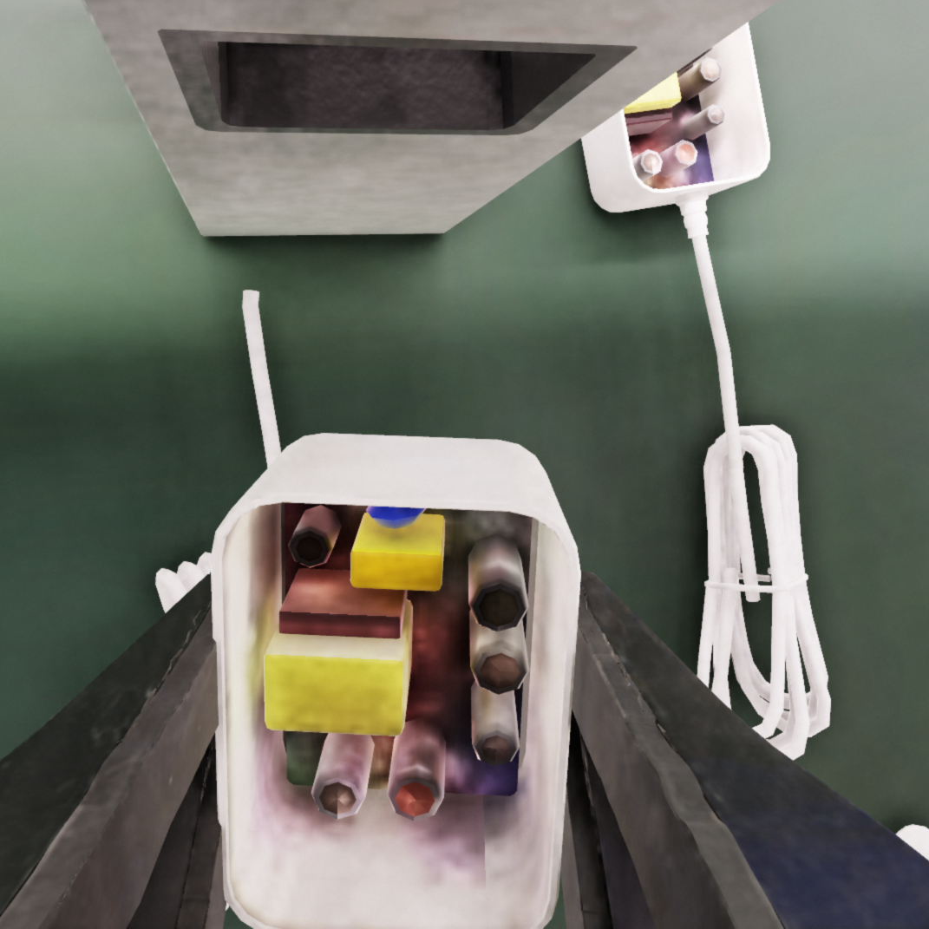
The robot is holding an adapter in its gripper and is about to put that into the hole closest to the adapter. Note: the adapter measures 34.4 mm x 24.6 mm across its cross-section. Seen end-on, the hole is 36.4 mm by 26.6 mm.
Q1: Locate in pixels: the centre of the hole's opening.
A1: (386, 94)

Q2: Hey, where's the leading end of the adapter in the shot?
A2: (404, 456)

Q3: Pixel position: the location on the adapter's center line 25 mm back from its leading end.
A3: (400, 673)

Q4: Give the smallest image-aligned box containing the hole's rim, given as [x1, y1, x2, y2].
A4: [199, 40, 597, 130]

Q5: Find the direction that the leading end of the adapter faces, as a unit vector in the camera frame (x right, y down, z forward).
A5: [0.03, -0.98, -0.20]

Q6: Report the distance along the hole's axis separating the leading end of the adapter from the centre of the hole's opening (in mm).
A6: 38.3

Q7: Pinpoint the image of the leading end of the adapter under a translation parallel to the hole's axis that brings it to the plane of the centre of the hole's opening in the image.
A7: (389, 88)

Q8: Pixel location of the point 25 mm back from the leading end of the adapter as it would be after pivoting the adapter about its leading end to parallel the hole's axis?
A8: (414, 692)

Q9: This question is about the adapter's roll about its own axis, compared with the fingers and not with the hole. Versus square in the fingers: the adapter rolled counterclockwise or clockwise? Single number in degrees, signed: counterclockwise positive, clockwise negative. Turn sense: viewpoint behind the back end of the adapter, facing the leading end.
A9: 3

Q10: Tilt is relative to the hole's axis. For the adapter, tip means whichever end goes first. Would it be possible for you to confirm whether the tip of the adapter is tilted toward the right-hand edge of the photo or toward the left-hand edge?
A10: It is tilted toward the right-hand edge.

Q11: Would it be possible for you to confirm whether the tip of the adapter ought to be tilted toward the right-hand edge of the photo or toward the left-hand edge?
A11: It ought to be tilted toward the left-hand edge.

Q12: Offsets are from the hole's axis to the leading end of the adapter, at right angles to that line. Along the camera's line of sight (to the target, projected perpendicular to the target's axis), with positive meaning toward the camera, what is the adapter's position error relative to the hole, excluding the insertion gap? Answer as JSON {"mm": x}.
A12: {"mm": 1.9}

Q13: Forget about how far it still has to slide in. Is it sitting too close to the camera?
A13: Yes

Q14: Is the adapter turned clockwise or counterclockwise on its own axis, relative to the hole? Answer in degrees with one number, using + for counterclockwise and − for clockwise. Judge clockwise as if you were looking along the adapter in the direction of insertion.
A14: 14

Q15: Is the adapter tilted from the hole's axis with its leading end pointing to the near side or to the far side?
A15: Near side

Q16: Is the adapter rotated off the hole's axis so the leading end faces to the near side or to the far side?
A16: Near side

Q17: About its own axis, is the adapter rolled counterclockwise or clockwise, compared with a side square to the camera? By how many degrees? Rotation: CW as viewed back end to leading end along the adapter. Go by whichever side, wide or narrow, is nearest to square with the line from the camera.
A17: 4 degrees counterclockwise

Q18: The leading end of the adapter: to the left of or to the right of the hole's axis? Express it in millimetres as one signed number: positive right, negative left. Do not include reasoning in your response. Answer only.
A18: 0.4

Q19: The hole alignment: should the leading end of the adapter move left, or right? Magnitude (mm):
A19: 0.4 mm left
